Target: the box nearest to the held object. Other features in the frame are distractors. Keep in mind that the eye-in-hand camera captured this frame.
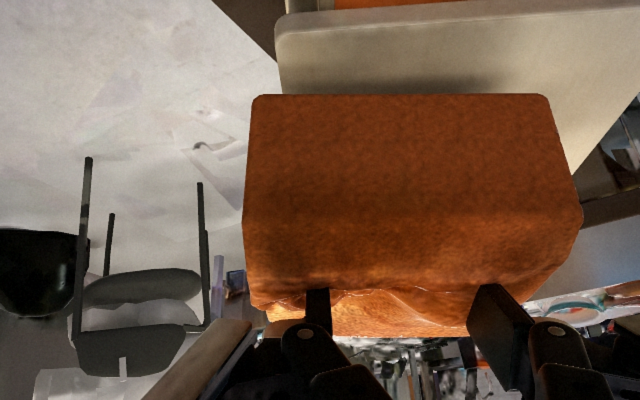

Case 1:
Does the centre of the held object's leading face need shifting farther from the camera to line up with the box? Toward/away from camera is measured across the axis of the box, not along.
yes
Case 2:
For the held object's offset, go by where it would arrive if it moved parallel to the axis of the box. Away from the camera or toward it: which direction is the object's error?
Toward the camera.
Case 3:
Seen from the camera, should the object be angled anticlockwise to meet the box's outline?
Yes
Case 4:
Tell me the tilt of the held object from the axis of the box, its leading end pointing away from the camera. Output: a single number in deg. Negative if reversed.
1
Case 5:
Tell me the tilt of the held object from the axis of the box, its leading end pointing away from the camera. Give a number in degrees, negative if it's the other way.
1
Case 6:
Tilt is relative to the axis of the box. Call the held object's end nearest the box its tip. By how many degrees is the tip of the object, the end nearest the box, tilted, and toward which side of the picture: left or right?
2° to the right
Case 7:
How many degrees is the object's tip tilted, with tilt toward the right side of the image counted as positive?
2°
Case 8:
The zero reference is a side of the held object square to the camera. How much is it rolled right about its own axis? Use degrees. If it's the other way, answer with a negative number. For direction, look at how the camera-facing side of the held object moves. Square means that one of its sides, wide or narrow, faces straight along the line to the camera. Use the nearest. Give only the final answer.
10
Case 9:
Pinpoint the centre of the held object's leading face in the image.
[380, 174]
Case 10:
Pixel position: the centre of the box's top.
[448, 149]
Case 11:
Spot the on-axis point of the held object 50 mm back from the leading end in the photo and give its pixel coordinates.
[390, 283]
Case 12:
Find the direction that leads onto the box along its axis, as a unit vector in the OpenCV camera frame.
[-0.06, -0.88, 0.48]
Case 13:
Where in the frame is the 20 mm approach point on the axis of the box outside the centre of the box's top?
[456, 185]
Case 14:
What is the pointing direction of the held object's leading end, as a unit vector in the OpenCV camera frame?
[-0.01, -0.87, 0.49]
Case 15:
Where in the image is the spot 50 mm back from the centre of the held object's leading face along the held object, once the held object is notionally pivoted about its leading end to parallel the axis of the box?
[395, 284]
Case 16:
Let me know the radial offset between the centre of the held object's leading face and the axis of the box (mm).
36 mm
